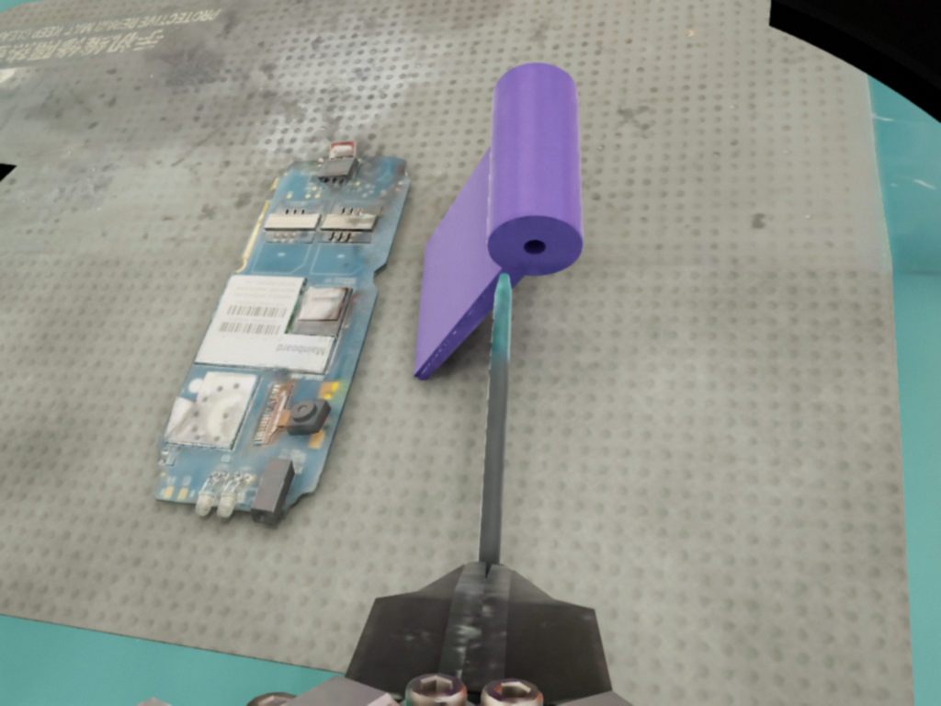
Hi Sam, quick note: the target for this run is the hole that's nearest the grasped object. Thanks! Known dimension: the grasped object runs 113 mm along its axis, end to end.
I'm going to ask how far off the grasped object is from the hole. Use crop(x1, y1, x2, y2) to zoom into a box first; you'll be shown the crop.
crop(400, 170, 610, 380)
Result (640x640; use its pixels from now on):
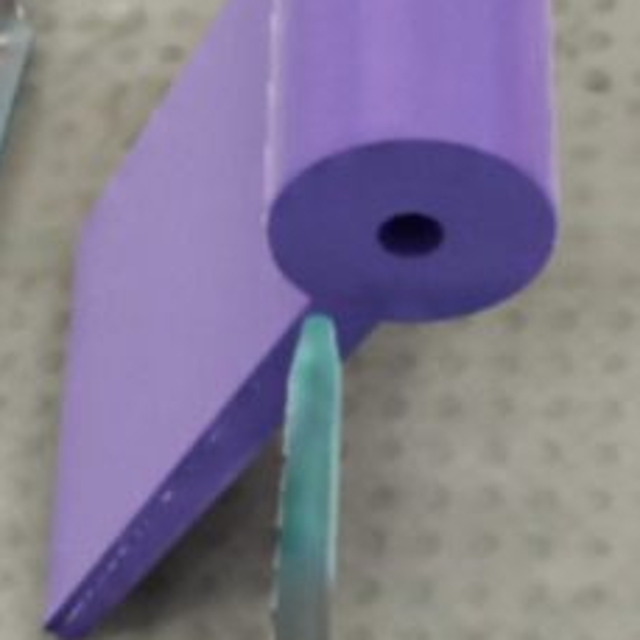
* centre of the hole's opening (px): (410, 235)
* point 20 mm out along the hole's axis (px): (409, 488)
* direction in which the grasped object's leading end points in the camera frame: [0.06, -0.85, 0.52]
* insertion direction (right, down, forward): [0.04, -0.85, 0.53]
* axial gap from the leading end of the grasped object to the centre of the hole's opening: 3.3 mm
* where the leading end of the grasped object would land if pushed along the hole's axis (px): (319, 285)
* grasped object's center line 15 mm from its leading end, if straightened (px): (313, 510)
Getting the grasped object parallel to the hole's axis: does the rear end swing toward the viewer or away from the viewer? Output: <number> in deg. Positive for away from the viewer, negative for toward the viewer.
-1
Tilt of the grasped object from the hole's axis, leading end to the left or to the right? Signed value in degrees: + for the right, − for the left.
+1
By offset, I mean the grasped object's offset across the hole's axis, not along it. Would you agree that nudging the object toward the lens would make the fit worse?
No
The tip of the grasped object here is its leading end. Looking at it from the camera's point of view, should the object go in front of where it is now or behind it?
front
